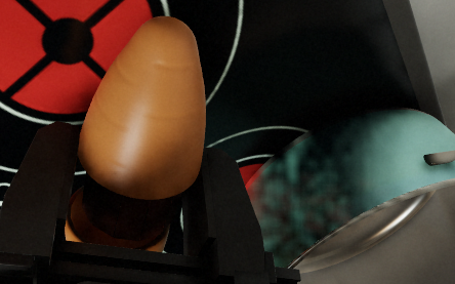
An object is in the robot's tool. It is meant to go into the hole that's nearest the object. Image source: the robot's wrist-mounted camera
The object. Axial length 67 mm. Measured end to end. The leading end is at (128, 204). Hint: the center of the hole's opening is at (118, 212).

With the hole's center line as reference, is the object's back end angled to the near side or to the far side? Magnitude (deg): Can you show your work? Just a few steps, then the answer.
If it were straight, the object would be seen about 44° from end-on
It's seen about 44° from end-on
Its back end leans 44 - 44 = 0°
Final answer: 0°

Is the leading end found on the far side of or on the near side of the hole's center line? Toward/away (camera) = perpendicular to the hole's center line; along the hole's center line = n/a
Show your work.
Leading end at (128, 204), hole at (118, 212)
Gap along the axis ≈ 7.3 mm
Pushed straight in, it lands at (127, 218)
Its miss has a component of 5.1 px to the near side
Scale that way ≈ 2.1 px/mm
Offset = 5.1 / 2.1 = 2.4 mm
Final answer: near side

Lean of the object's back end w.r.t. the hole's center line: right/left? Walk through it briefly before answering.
Leading end at (128, 204)
50 mm back along its center line: (158, 78)
If it were straight, that would be at (143, 75)
The difference has a component of 15.9 px right
At about 3.74 px/mm, that's 15.9 / 3.74 = 4.3 mm
Its back end leans asin(4.3 / 50) = 5° that way, so its leading end points left
Final answer: right
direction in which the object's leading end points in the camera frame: [-0.23, 0.70, 0.67]
